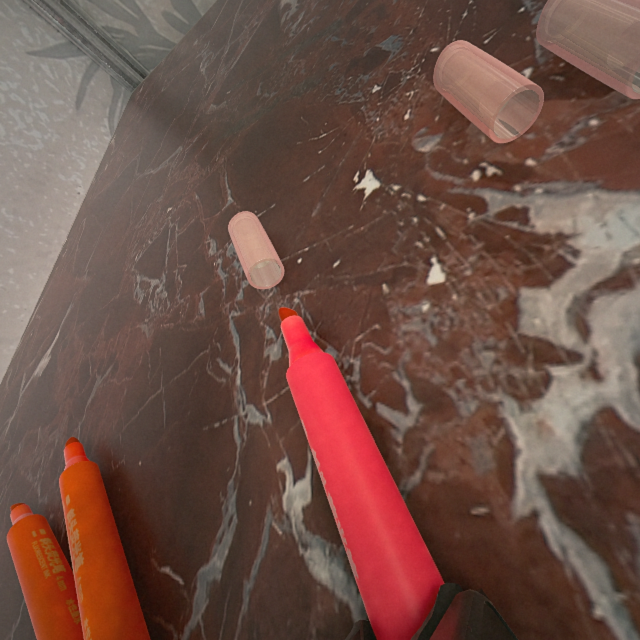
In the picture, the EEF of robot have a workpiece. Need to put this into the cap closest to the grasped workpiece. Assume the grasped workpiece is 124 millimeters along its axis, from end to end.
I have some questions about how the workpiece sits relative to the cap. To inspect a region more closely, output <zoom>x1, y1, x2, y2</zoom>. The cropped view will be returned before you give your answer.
<zoom>200, 210, 350, 360</zoom>
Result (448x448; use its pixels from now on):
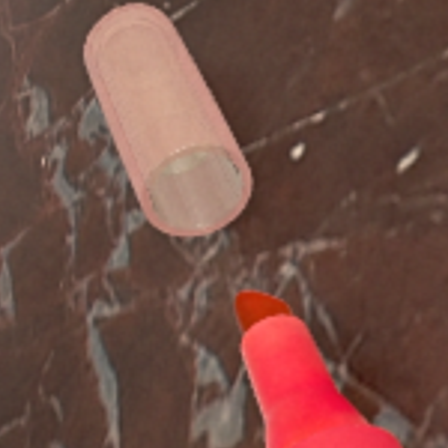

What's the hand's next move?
It's lined up and straight, so slide it straight in.

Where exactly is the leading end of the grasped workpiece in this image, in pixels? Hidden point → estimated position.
(256, 298)

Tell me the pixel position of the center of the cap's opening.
(197, 192)

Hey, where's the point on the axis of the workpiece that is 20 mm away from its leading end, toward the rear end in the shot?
(310, 427)

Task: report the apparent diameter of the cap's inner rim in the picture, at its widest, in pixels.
91 px

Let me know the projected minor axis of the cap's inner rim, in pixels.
70 px

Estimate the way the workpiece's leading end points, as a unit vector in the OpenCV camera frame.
[-0.34, -0.67, 0.66]

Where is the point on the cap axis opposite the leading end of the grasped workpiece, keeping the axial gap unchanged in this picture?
(244, 296)

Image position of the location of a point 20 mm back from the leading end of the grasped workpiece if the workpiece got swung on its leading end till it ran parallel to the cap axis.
(317, 429)

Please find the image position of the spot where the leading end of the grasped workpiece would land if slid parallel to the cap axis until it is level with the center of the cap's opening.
(209, 195)

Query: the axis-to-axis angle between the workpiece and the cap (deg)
3°
